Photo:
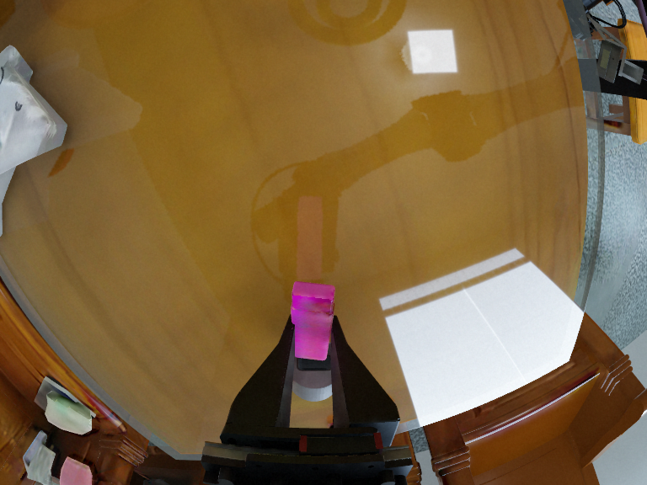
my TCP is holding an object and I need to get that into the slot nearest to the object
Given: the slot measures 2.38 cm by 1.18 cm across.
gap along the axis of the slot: 12.0 mm
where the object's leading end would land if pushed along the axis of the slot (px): (310, 360)
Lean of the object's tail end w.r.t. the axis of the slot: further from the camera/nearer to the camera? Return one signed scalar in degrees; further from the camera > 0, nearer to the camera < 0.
-2.5
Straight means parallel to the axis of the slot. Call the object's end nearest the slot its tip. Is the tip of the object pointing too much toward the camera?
No
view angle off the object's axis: 23.5°
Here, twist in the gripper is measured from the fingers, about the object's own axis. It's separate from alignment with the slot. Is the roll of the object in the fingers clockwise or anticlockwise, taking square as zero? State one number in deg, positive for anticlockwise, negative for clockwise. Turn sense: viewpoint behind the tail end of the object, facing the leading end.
-6.3
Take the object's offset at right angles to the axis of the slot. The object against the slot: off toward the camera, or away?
away
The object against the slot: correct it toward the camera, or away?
toward the camera
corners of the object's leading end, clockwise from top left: (295, 345), (326, 348), (325, 361), (293, 357)
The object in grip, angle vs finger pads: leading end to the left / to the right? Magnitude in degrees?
0.5° left
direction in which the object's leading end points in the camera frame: [-0.06, 0.70, 0.71]
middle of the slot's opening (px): (314, 362)
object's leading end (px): (310, 353)
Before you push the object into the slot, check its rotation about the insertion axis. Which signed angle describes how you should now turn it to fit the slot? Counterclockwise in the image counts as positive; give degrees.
+7.6°
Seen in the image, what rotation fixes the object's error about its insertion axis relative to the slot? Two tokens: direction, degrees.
anticlockwise 7.6
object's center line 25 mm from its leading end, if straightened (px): (311, 336)
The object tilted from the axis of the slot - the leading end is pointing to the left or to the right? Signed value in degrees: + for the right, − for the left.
-0.4
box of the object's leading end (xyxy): [293, 345, 326, 361]
